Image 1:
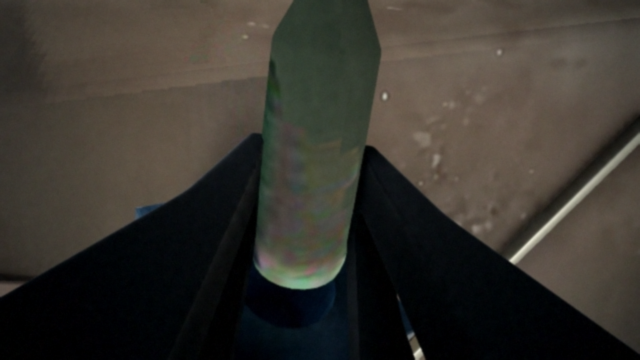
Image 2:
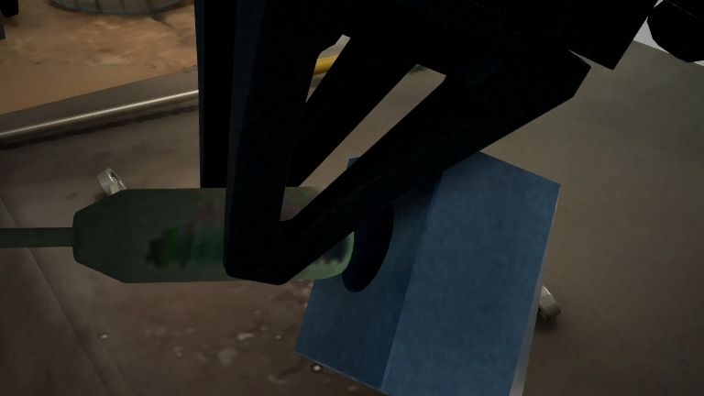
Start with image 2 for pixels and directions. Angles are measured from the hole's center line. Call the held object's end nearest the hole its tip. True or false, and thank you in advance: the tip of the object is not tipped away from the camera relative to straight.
False

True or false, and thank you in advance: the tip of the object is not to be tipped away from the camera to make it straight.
True

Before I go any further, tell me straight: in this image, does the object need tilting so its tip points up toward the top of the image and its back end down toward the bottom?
No
